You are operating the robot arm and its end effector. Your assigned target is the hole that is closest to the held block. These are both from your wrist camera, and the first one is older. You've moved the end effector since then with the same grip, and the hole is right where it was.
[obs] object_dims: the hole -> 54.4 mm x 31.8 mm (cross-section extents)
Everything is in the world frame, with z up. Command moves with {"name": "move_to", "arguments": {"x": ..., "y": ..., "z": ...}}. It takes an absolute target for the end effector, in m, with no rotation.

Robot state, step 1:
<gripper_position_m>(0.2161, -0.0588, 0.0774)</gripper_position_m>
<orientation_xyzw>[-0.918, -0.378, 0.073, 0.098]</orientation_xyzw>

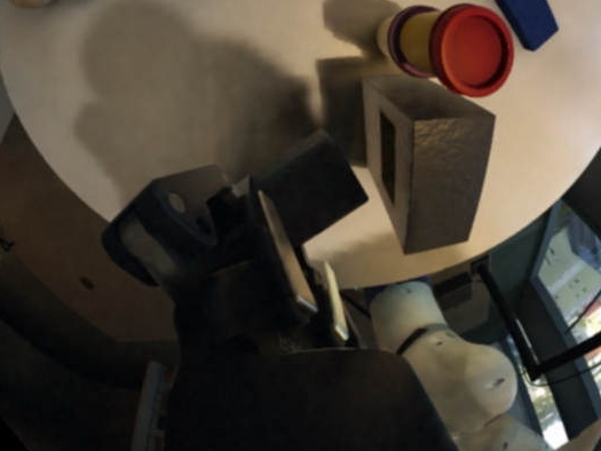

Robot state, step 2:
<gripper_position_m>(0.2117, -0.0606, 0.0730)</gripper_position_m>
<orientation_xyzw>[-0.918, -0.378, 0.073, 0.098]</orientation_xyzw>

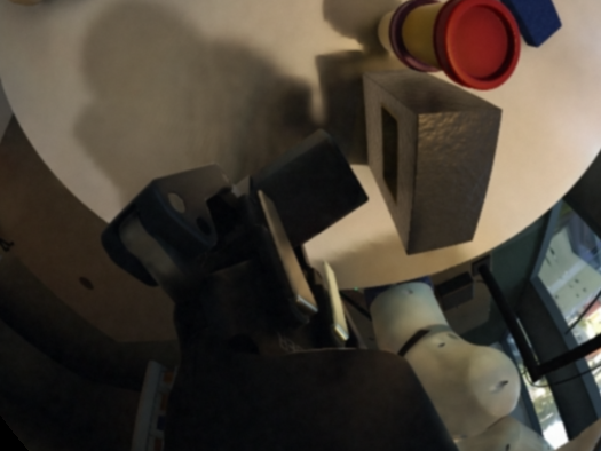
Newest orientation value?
[-0.918, -0.378, 0.073, 0.098]
